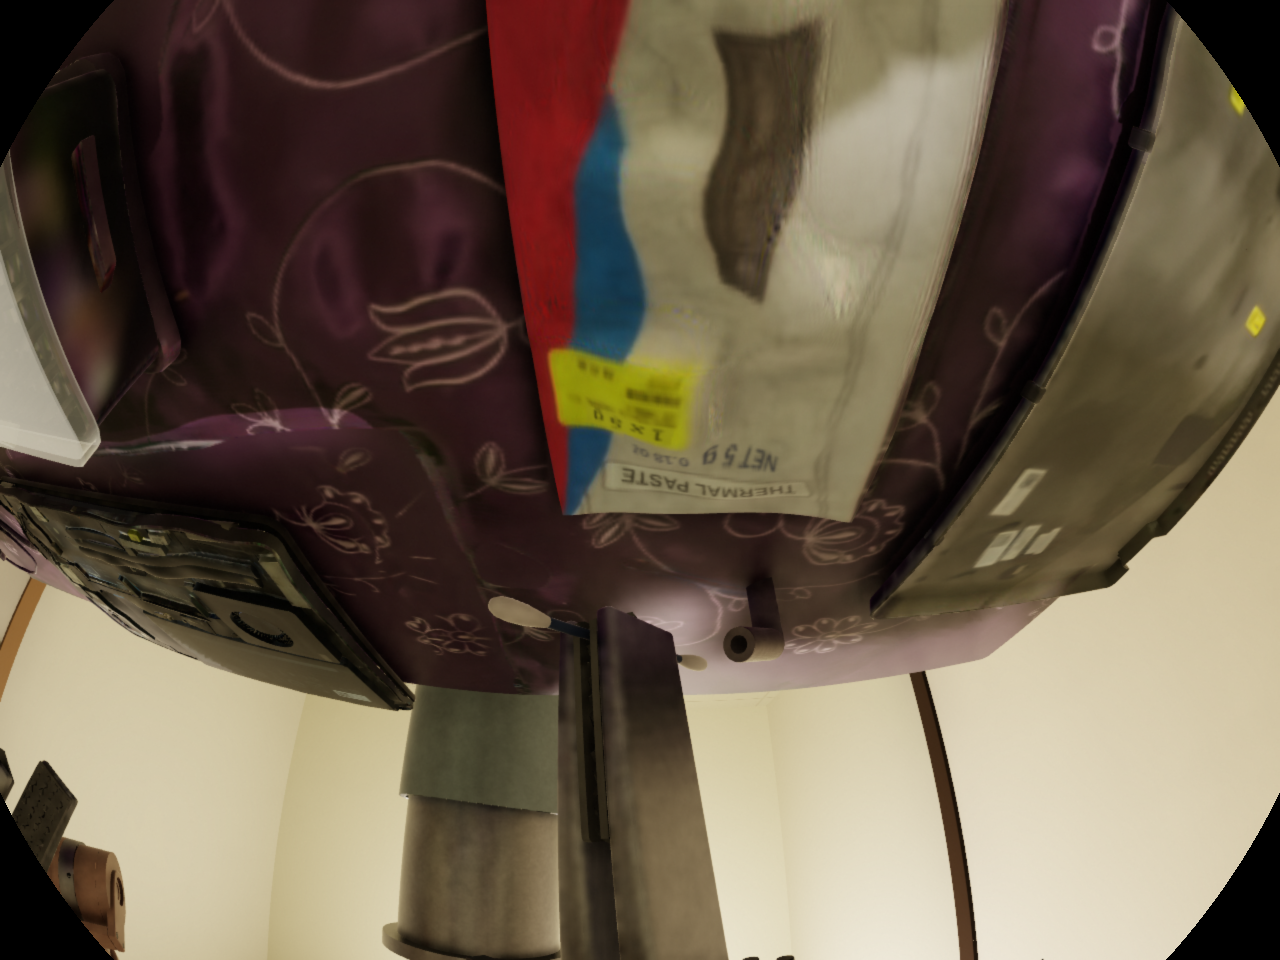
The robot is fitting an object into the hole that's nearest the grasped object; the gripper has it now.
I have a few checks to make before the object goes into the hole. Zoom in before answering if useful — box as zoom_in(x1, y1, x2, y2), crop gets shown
zoom_in(650, 590, 780, 720)
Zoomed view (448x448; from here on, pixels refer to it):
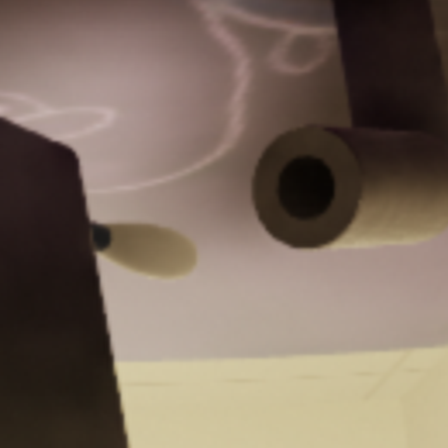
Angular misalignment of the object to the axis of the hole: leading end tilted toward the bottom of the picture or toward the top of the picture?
Down
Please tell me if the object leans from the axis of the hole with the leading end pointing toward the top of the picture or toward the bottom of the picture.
Down
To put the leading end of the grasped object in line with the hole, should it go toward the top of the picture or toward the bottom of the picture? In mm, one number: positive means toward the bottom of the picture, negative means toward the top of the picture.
-6.5
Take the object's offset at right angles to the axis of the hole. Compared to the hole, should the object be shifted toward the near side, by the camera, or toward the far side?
Toward the near side, 3.0 mm.
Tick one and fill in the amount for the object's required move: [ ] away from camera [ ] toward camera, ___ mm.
Toward camera, 3.0 mm
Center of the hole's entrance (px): (305, 187)
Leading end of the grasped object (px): (189, 259)
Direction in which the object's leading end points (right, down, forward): [0.59, 0.42, 0.69]
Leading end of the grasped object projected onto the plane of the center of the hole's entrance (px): (279, 254)
